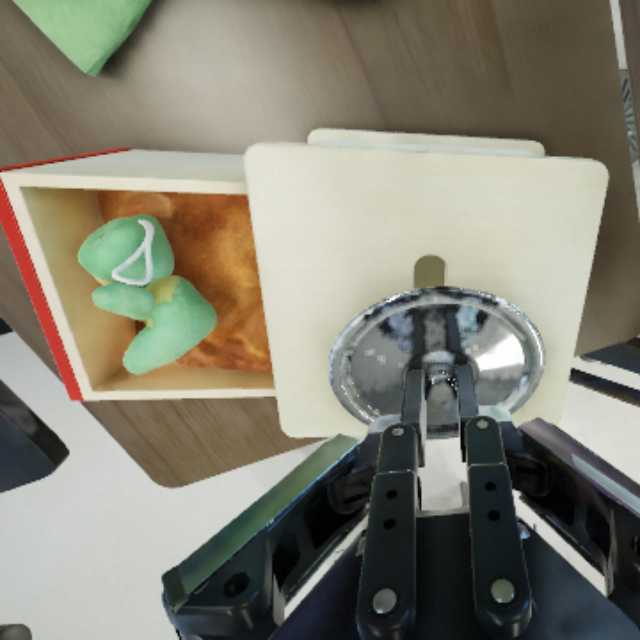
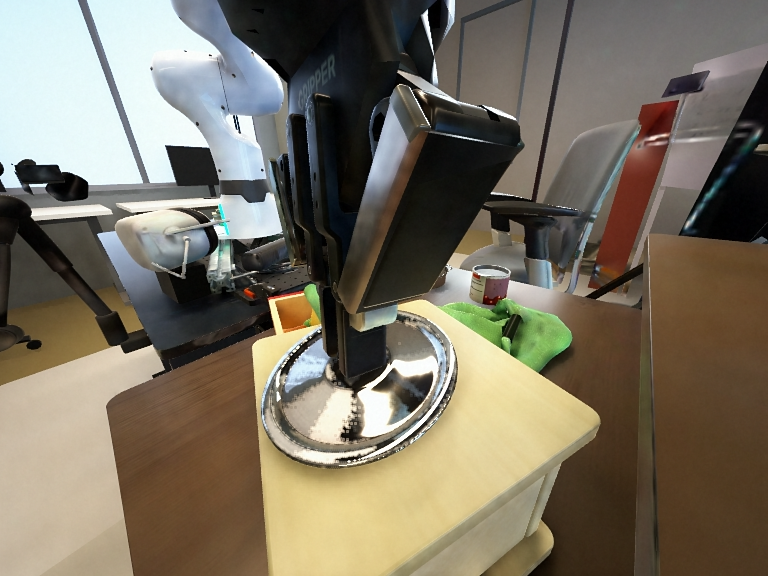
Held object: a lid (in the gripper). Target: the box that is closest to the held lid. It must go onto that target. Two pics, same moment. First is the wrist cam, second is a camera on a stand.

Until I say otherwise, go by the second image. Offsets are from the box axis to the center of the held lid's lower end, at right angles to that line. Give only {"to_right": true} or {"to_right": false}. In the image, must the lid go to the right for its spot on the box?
{"to_right": true}
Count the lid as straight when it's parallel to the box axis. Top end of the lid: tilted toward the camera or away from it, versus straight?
Toward
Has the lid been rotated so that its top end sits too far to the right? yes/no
no
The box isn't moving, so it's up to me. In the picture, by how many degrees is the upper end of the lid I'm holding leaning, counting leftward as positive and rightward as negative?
10.6°
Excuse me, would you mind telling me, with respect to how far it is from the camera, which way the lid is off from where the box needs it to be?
Too near the camera
